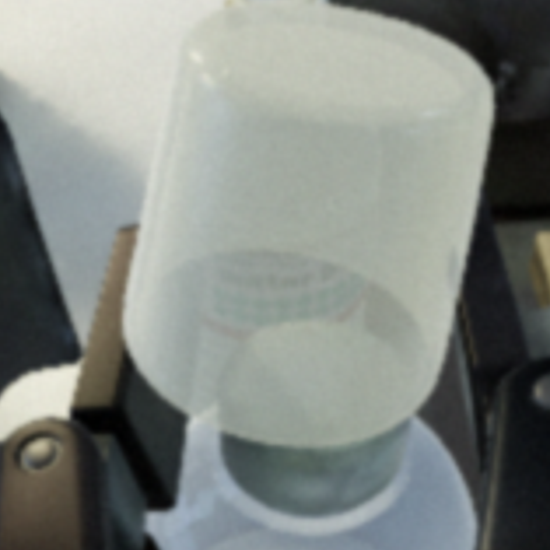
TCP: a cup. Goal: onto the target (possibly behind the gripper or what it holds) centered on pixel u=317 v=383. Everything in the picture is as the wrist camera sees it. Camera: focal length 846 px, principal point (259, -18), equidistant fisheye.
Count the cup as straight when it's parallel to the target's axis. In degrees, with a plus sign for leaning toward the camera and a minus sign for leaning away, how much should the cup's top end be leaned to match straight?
+8°
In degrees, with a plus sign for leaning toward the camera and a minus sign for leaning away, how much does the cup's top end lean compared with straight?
-8°
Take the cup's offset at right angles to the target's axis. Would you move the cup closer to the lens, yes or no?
No
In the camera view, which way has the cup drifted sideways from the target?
To the left
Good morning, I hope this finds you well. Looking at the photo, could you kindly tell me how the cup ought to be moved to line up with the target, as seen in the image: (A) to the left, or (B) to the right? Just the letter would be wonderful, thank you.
B
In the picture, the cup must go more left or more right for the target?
More right
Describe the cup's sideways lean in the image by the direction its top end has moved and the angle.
Right, 8°
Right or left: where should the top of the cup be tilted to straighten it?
left
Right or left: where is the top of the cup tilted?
right
